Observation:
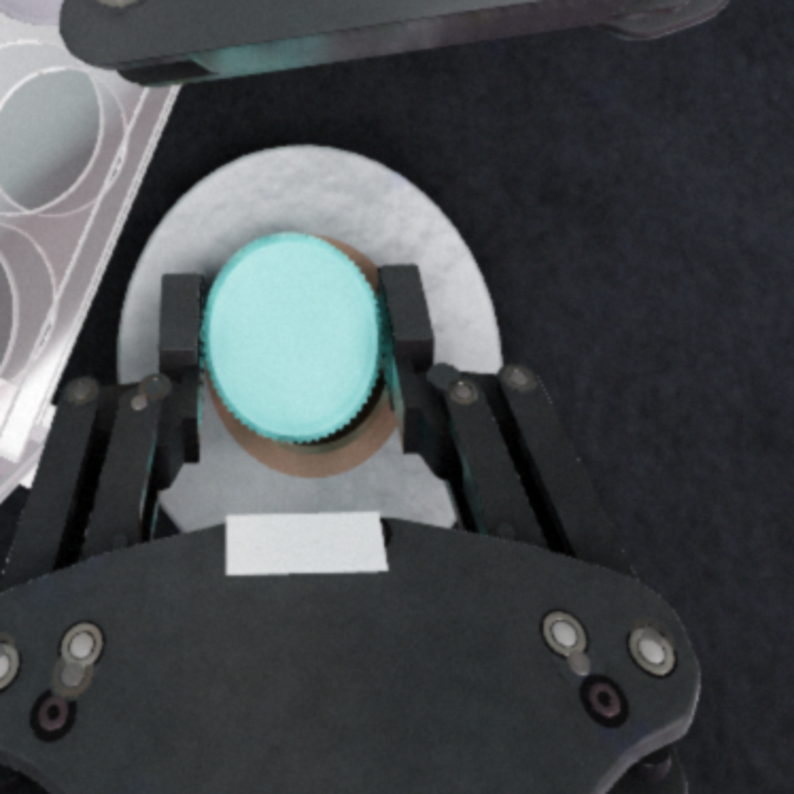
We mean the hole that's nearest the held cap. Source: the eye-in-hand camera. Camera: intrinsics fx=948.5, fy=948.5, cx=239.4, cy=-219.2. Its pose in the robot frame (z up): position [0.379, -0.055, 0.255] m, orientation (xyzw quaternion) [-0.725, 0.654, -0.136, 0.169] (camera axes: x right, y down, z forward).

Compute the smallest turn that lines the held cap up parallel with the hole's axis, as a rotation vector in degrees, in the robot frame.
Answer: [0, -2, 0]

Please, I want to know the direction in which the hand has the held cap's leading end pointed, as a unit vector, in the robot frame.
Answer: [-0.03, 0.01, -1.00]

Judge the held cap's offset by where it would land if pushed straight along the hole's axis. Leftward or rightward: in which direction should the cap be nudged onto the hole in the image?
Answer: Rightward

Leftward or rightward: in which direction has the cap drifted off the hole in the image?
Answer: Leftward

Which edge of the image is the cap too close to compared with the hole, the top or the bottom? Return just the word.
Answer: top

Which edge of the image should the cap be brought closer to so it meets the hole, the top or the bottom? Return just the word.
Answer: bottom

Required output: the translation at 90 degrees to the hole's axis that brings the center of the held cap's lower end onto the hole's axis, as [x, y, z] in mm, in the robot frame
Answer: [-4.0, -4.2, 0.0]
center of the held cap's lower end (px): (290, 329)
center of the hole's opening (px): (308, 350)
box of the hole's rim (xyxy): [222, 254, 395, 454]
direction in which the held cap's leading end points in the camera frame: [0.01, 0.45, 0.89]
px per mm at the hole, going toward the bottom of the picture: 5.8
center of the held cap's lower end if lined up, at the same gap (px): (310, 356)
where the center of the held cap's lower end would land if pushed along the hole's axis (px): (289, 325)
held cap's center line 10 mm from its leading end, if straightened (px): (292, 335)
